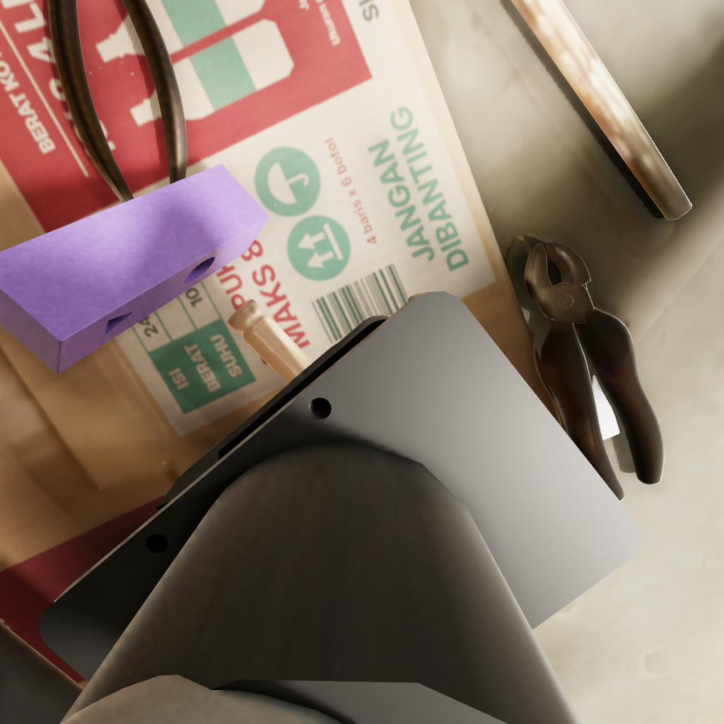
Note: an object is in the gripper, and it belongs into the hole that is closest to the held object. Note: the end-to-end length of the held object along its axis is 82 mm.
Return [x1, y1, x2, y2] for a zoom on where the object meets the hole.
[150, 240, 310, 400]
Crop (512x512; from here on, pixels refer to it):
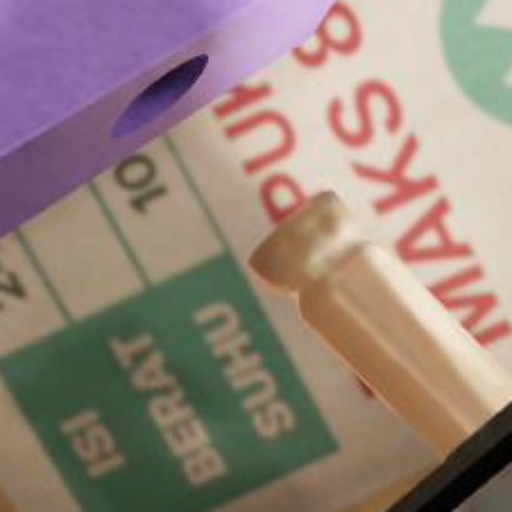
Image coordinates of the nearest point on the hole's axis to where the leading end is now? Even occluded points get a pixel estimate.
[285, 223]
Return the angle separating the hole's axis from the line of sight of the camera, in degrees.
77°
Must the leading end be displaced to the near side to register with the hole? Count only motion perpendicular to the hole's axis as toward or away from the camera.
yes
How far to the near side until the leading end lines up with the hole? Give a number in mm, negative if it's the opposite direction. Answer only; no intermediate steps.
2.8
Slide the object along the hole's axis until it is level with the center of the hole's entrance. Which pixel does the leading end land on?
[163, 100]
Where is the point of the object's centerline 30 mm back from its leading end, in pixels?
[448, 389]
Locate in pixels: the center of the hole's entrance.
[160, 96]
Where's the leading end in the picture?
[286, 225]
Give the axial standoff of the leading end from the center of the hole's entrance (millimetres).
21.4 mm
